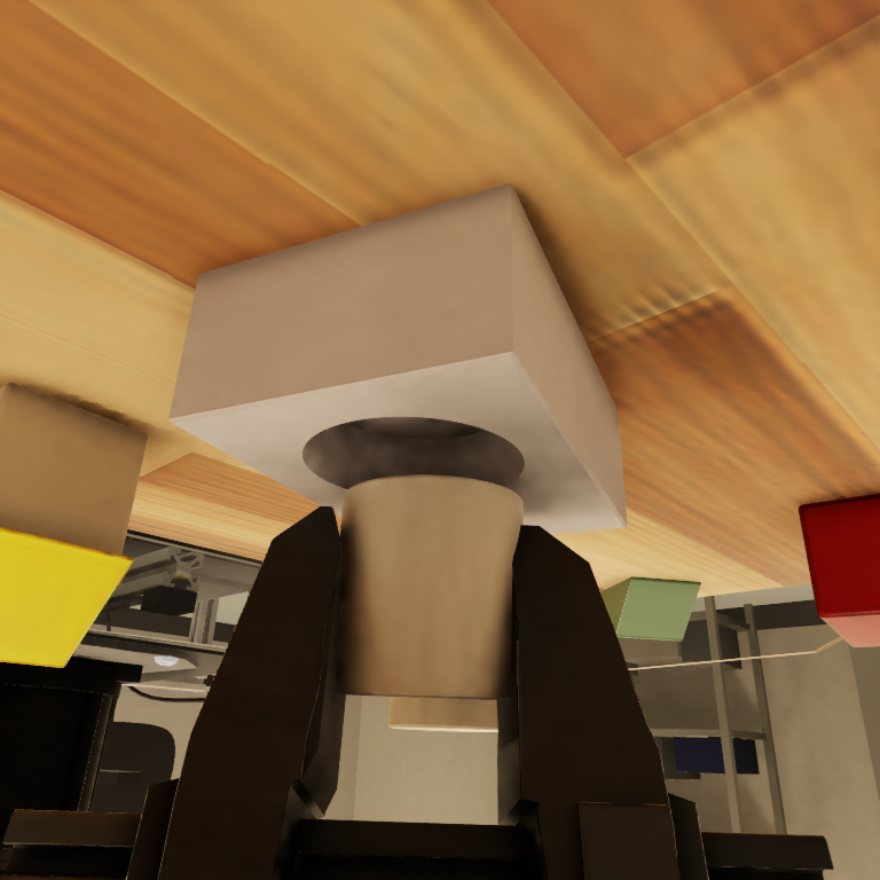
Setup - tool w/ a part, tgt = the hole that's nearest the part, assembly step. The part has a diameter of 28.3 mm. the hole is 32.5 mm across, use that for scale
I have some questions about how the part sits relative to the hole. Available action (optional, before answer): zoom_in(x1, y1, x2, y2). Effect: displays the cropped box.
zoom_in(180, 330, 670, 820)
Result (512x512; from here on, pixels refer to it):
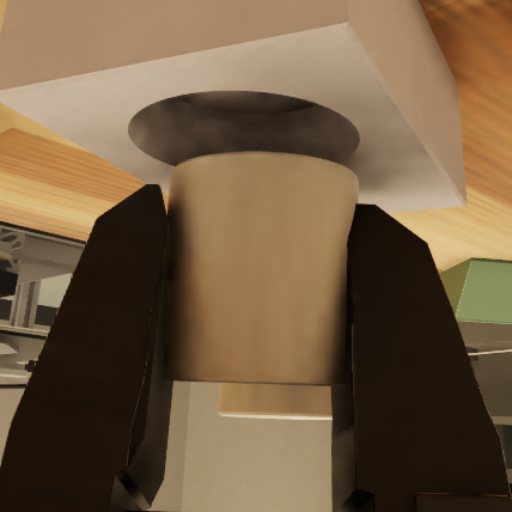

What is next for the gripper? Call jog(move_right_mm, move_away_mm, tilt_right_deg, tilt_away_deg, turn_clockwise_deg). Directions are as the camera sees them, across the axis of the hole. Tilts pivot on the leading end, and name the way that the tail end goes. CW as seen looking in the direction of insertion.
jog(-3.2, -9.1, 0, -4, 0)

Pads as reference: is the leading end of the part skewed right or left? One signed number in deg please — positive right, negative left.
0
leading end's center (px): [264, 177]
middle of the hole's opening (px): [244, 140]
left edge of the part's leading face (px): [171, 173]
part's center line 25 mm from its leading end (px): [258, 350]
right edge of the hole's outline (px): [358, 145]
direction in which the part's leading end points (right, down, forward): [0.03, -0.94, 0.34]
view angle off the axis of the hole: 68°
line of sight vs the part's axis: 75°
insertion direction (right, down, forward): [0.03, -0.91, 0.40]
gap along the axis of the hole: 2.2 mm
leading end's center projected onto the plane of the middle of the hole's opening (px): [265, 163]
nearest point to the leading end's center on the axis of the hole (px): [243, 155]
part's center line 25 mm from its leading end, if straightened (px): [258, 349]
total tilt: 4°
